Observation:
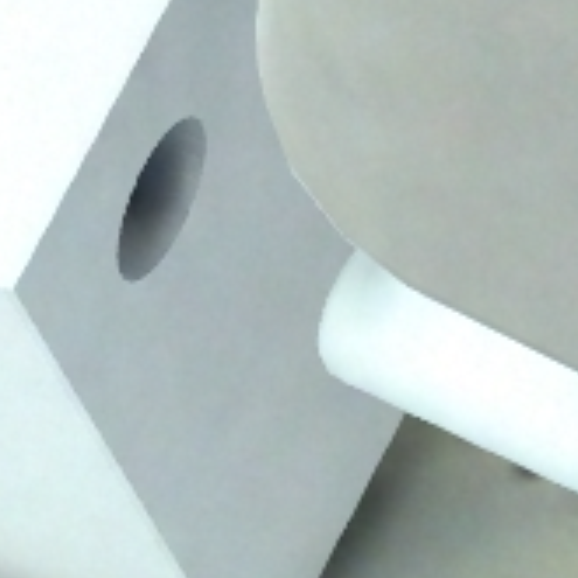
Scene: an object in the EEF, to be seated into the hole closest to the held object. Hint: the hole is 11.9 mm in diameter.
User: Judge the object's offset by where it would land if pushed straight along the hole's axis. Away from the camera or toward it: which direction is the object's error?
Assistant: Toward the camera.
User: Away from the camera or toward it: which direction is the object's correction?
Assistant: Away from the camera.
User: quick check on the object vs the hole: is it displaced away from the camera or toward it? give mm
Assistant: toward the camera, 5 mm
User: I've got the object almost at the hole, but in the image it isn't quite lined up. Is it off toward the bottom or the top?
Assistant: bottom
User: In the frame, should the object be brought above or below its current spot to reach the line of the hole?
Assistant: Above
